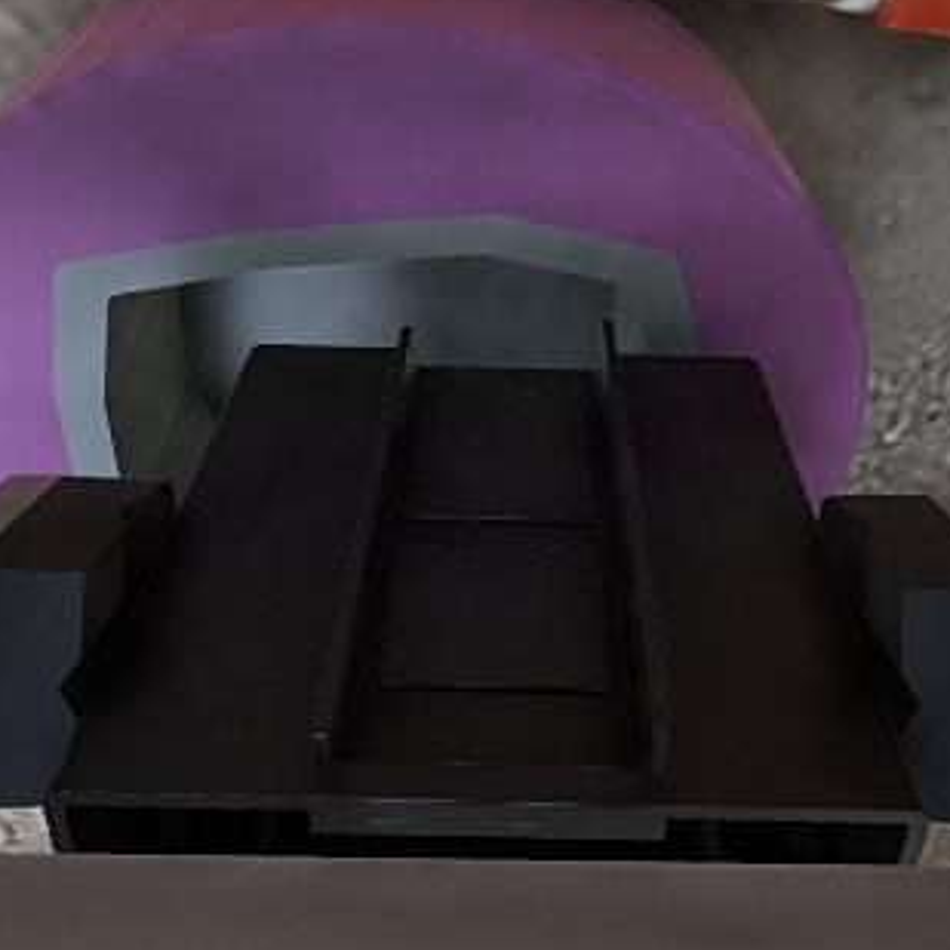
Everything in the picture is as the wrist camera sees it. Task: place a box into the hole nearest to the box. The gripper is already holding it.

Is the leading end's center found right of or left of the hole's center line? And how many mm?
16.1 mm right
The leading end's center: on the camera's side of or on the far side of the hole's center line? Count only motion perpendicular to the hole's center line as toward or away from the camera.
Far side
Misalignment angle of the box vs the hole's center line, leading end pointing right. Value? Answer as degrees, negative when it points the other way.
4
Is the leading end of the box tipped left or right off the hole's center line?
Right
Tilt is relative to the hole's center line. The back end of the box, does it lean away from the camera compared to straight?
No
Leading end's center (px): (500, 539)
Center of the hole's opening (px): (386, 461)
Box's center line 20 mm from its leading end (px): (494, 701)
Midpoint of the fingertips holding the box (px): (497, 550)
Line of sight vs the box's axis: 52 degrees
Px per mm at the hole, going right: 7.1
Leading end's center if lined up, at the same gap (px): (381, 519)
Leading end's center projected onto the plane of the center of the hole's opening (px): (498, 482)
